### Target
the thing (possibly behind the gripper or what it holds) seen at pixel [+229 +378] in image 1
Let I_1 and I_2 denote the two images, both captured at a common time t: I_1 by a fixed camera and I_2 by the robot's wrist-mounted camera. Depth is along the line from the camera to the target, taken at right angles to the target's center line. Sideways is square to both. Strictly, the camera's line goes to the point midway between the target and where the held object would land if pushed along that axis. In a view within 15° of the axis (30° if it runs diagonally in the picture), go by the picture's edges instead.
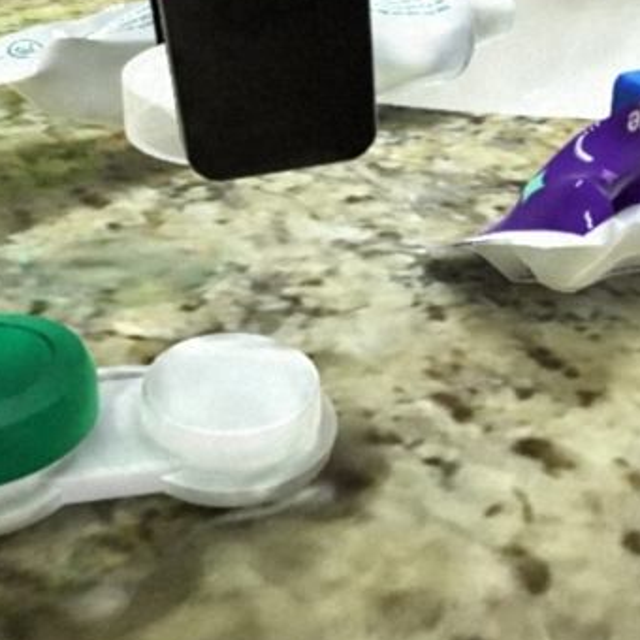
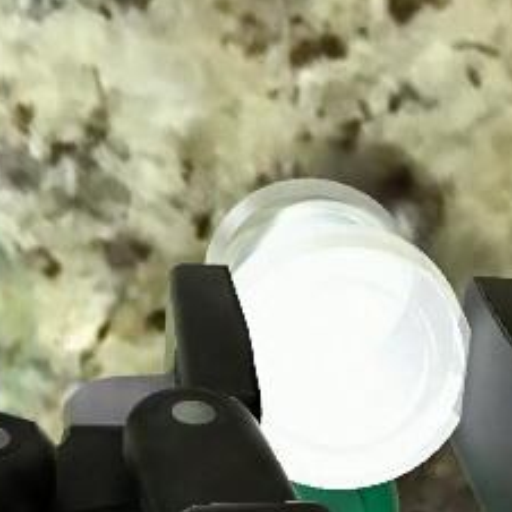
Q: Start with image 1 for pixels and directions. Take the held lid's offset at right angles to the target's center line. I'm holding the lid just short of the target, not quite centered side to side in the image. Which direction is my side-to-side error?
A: Rightward.
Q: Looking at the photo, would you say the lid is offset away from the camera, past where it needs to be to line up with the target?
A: Yes
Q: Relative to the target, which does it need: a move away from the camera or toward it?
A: toward
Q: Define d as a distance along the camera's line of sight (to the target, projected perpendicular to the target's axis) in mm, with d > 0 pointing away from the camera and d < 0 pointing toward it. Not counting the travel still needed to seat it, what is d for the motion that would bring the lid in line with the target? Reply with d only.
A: -2.2
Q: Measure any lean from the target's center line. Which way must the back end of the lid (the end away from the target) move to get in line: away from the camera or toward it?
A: Away from the camera
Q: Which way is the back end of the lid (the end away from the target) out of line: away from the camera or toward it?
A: Toward it
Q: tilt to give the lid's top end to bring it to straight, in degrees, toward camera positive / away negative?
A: -2°
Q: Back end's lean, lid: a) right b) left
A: b
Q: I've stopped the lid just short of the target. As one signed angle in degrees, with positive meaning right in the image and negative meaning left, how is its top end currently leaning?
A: -3°
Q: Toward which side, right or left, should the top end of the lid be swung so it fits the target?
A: right
